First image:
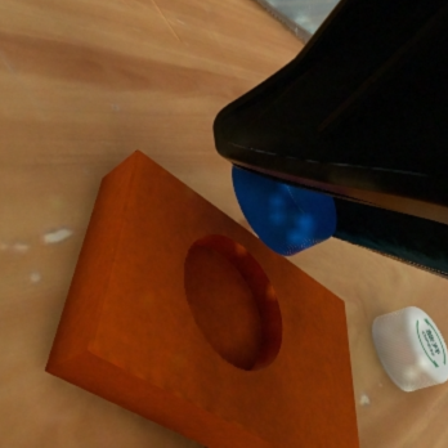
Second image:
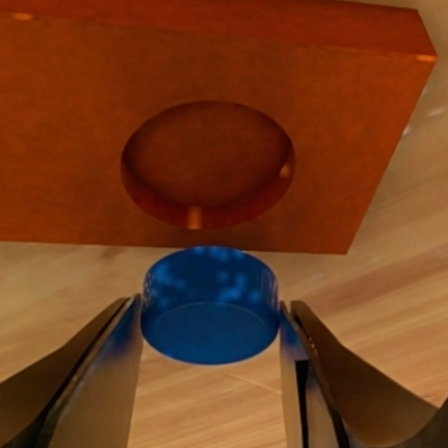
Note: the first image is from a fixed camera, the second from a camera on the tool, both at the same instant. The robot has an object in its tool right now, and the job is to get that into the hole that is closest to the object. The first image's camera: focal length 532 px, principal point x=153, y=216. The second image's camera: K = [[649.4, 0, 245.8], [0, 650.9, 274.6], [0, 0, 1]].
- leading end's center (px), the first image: x=267, y=203
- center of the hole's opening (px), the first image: x=236, y=299
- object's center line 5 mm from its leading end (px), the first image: x=283, y=195
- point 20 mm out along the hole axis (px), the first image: x=300, y=270
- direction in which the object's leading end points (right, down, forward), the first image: [-0.69, 0.40, 0.60]
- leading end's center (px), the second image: x=210, y=288
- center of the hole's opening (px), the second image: x=209, y=171
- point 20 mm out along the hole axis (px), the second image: x=214, y=246
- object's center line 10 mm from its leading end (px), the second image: x=210, y=326
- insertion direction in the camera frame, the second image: [-0.09, -0.80, 0.60]
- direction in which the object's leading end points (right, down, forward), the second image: [-0.02, -0.80, 0.60]
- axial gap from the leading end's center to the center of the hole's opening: 12 mm
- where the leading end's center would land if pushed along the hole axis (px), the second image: x=207, y=245
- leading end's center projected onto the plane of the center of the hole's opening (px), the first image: x=233, y=223
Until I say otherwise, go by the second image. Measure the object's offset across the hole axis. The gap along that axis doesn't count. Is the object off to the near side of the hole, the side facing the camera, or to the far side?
far
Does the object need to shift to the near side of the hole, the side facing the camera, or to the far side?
near
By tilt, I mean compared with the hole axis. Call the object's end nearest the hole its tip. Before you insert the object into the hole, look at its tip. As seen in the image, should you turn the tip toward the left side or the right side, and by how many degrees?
The left side, 4 degrees
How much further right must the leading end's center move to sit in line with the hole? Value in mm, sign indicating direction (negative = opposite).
1
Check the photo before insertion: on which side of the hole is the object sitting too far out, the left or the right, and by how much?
The left, 1 mm
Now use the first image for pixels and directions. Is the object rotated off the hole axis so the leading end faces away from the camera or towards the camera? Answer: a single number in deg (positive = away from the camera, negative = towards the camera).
-3
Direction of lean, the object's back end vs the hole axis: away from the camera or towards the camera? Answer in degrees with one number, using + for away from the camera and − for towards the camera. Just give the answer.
3
